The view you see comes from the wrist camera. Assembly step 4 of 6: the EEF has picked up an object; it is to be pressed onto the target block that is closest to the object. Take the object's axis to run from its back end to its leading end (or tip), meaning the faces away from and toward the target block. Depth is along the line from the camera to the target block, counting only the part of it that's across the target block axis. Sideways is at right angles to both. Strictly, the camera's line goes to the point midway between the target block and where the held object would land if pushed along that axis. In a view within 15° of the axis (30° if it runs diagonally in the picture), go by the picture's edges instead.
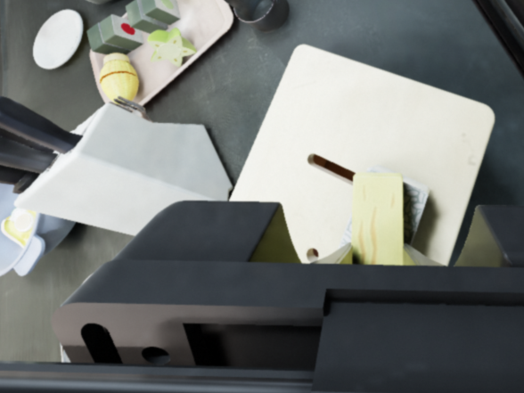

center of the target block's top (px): [374, 243]
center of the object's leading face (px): [378, 250]
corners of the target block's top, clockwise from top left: [368, 168], [427, 194], [382, 329], [322, 292]
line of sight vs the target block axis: 22.6°
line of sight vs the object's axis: 21.2°
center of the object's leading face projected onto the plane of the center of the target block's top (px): [381, 245]
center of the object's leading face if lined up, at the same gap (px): [371, 248]
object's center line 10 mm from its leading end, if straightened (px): [373, 257]
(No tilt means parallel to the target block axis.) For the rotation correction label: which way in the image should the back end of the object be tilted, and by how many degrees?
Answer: Left, 9.4°
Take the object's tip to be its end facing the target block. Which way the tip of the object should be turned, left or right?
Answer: It should be turned to the right.
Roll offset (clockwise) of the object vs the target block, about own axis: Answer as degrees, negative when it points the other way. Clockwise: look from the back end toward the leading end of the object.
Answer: -20.5
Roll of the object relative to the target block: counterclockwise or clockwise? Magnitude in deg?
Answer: counterclockwise, 20.5°
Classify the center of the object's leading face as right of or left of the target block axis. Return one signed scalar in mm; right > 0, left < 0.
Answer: +3.1
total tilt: 10.3°
